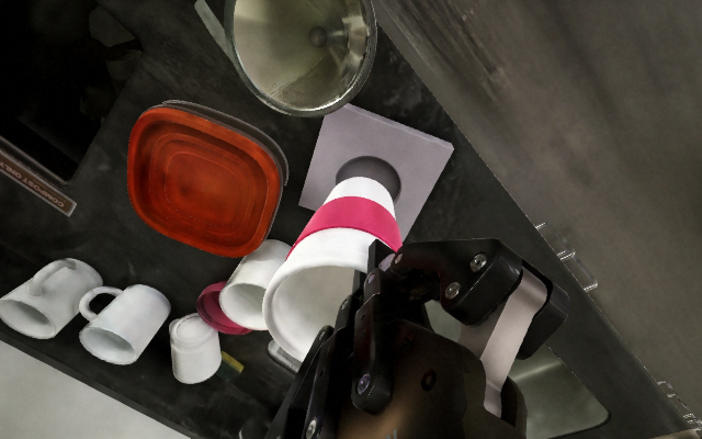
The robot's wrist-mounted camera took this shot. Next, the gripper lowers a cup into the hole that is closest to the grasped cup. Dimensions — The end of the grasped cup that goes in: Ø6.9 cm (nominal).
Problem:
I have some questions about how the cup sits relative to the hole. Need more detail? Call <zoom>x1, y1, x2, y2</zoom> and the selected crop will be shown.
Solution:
<zoom>250, 110, 530, 390</zoom>
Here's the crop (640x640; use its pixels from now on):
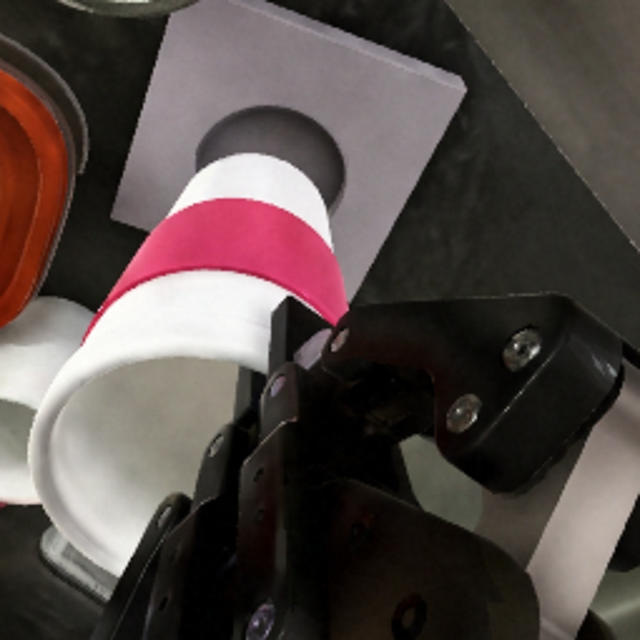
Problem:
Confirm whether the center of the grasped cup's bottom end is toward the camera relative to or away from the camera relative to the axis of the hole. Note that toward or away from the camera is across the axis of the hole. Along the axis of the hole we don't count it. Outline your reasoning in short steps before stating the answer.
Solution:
Leading end at (252,223), hole at (267,179)
Gap along the axis ≈ 31.3 mm
Pushed straight in, it lands at (257,192)
Its miss has a component of 14.3 px away from the camera
Scale that way ≈ 1.86 px/mm
Offset = 14.3 / 1.86 = 7.7 mm
Answer: Away
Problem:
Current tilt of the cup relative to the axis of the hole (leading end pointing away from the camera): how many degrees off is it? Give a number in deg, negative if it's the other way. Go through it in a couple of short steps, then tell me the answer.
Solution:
If it were straight, the cup would be seen about 29° from end-on
It's seen about 25° from end-on
Its rear end leans 29 - 25 = 4° toward the camera, so its leading end points away from the camera
Answer: 4
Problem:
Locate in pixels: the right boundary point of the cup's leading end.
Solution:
(326,234)
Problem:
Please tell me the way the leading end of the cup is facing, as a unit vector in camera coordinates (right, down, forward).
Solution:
[0.11, -0.45, 0.88]
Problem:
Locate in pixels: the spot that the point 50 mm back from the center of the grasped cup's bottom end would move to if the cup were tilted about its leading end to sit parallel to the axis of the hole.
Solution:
(242,284)
